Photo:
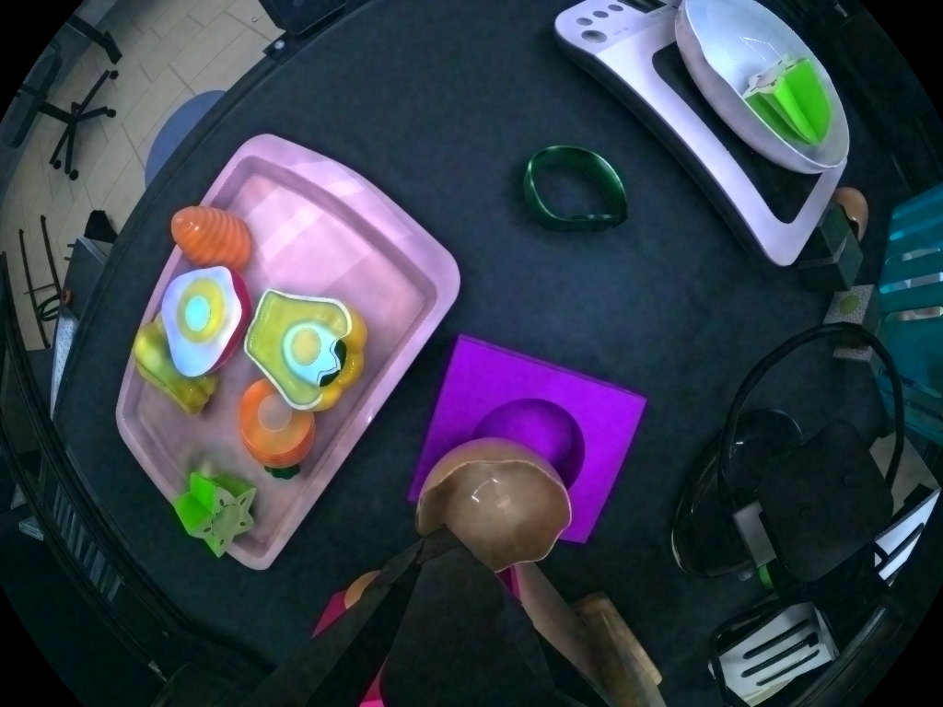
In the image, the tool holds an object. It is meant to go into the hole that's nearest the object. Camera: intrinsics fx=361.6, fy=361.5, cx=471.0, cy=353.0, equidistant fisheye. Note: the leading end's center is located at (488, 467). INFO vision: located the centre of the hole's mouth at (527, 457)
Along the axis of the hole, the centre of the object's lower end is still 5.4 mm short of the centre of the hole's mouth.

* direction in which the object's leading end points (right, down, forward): [-0.01, -0.29, 0.96]
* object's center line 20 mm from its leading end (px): (492, 503)
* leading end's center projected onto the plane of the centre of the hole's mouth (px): (488, 461)

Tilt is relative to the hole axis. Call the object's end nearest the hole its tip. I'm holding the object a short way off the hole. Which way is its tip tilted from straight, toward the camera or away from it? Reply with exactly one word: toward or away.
toward

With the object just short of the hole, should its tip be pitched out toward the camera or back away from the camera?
Back away from the camera
